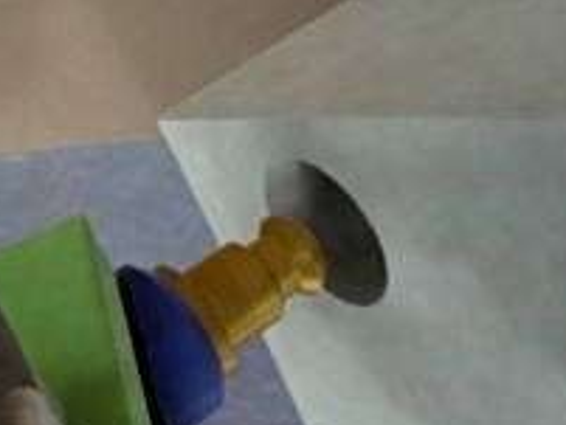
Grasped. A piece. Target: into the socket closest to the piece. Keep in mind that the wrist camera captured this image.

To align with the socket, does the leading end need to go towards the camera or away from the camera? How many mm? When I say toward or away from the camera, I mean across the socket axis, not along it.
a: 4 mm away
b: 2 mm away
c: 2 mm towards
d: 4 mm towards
b
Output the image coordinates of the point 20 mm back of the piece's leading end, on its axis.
[157, 347]
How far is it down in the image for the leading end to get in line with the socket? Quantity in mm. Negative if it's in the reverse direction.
0
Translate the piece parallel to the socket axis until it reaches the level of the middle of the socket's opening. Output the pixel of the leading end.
[329, 227]
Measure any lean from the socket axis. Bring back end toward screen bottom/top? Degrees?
Toward screen bottom, 2°
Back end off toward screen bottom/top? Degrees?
Toward screen top, 2°
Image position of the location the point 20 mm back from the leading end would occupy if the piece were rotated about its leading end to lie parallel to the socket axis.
[162, 353]
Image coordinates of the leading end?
[303, 246]
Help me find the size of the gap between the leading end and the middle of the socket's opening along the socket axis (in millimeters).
4 mm
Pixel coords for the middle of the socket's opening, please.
[323, 234]
